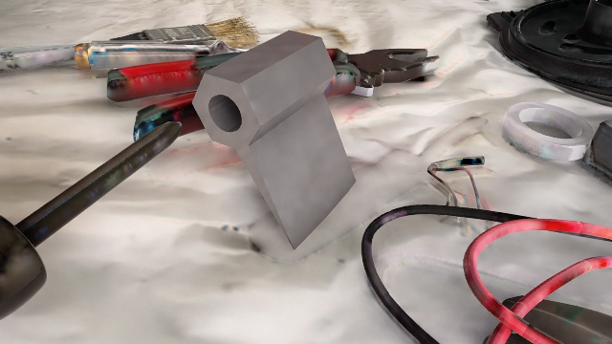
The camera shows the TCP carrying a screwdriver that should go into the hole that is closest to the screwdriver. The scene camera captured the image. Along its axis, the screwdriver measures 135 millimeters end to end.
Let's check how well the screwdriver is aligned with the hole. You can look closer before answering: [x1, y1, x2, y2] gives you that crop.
[30, 0, 270, 240]
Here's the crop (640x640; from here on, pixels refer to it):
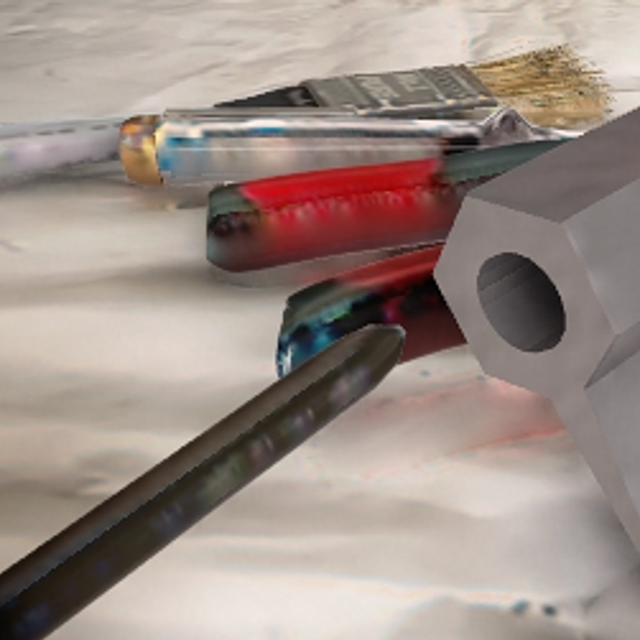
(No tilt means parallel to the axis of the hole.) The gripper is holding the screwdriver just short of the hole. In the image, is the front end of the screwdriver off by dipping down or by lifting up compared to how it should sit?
up
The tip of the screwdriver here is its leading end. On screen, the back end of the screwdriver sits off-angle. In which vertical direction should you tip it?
Up
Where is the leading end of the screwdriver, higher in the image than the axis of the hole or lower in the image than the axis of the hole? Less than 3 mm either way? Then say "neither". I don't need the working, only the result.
Higher
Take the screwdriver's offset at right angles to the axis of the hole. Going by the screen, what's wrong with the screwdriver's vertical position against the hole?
It's high
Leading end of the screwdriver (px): (401, 332)
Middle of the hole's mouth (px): (520, 303)
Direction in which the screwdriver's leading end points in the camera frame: [0.49, -0.54, 0.68]
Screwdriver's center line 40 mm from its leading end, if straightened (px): (48, 536)
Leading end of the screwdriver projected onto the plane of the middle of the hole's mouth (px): (503, 272)
